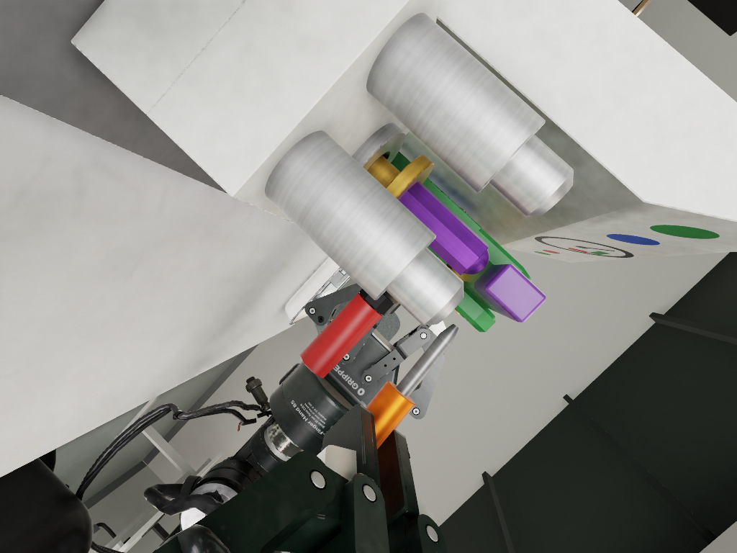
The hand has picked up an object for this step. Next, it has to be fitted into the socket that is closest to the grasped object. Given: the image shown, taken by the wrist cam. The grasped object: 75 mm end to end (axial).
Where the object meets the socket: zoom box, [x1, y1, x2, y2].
[390, 270, 510, 390]
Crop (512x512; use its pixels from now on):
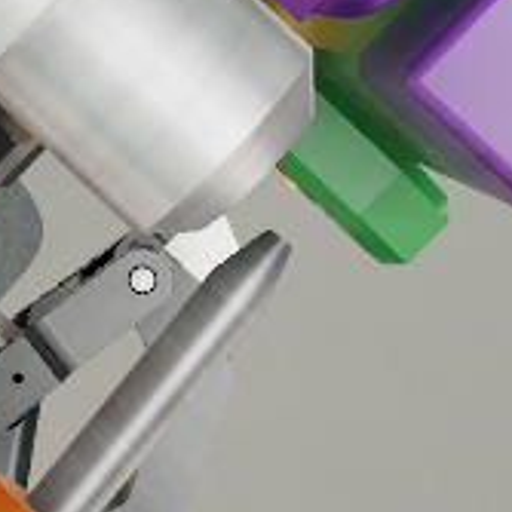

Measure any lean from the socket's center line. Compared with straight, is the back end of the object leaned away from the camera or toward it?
Toward the camera

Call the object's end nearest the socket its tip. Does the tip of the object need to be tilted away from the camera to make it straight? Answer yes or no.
no

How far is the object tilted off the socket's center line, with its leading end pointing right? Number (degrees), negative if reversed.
-5

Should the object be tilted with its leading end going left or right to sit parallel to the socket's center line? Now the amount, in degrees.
5 deg right

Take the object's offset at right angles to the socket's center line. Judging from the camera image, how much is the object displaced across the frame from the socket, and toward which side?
3.7 mm toward the right

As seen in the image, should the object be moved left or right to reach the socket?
Left

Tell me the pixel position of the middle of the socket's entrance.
(284, 173)

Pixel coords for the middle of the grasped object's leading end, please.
(280, 238)

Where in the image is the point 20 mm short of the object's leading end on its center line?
(141, 409)

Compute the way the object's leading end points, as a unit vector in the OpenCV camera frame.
[0.64, -0.77, 0.03]

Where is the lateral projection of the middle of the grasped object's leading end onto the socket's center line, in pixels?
(249, 209)

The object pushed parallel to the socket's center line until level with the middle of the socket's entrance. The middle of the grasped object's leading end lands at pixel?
(314, 203)
